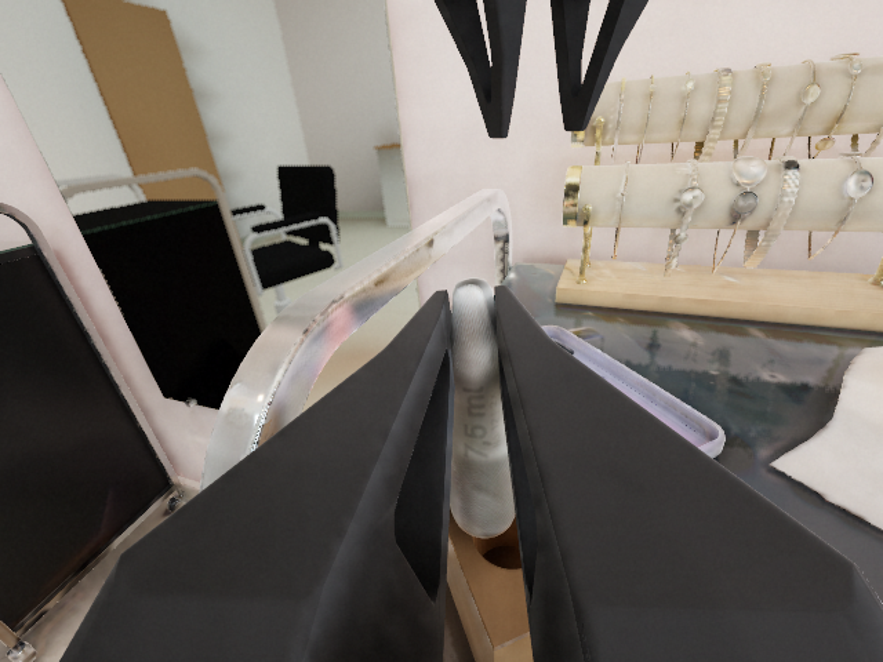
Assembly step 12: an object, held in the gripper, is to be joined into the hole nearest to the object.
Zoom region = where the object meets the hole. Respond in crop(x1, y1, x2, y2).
crop(260, 260, 650, 650)
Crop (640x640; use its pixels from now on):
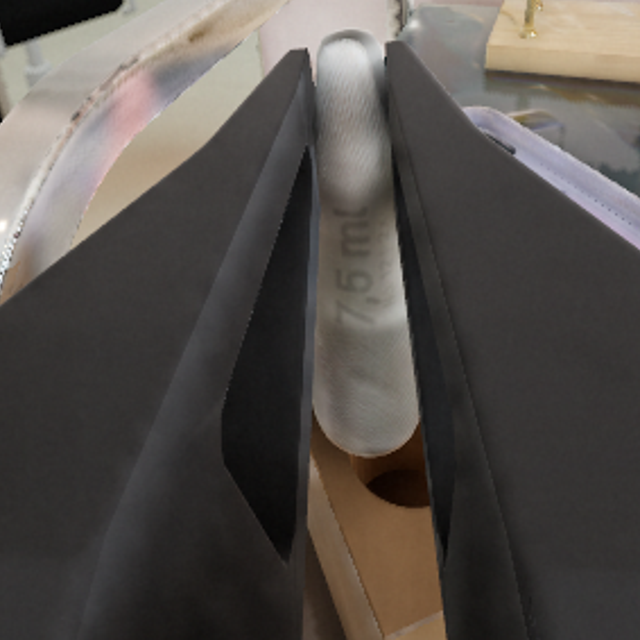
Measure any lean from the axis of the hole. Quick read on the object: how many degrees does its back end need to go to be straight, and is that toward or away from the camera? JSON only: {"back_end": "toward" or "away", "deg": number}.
{"back_end": "away", "deg": 7}
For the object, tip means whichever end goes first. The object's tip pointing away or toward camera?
away
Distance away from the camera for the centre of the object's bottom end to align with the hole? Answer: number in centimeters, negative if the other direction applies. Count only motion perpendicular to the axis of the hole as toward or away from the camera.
-0.7
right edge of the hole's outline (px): (470, 450)
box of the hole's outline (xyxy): [348, 396, 470, 507]
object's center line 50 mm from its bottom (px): (357, 241)
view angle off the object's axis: 31°
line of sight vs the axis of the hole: 35°
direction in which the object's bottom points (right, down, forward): [0.10, 0.82, 0.56]
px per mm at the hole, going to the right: 5.1
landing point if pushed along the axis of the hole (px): (368, 415)
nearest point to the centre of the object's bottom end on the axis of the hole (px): (408, 443)
